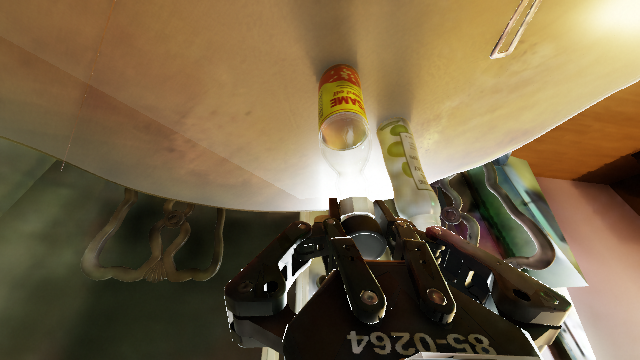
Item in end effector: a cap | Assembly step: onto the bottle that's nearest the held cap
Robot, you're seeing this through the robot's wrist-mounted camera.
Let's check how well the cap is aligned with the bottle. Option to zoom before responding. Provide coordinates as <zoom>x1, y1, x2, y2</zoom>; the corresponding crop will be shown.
<zoom>300, 190, 400, 290</zoom>
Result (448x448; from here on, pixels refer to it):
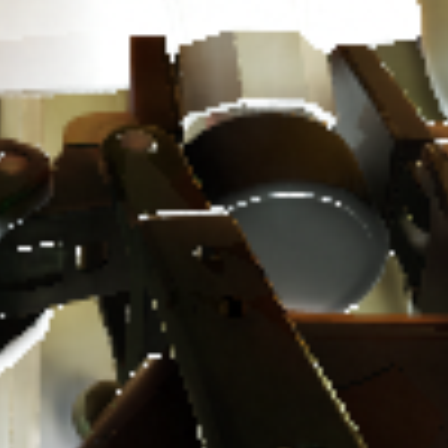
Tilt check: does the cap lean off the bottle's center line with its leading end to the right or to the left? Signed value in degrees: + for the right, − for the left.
-5
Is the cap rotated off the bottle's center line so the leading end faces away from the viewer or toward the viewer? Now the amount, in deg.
Away, 27°
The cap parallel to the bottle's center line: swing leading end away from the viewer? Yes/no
No
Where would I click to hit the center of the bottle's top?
(253, 132)
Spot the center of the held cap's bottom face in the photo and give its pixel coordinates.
(258, 187)
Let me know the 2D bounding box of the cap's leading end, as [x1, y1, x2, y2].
[158, 108, 357, 257]
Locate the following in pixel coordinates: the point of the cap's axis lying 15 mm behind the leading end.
(275, 255)
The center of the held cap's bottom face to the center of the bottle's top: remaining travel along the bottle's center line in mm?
10.1 mm
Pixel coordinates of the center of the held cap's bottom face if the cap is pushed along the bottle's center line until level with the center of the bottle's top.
(251, 132)
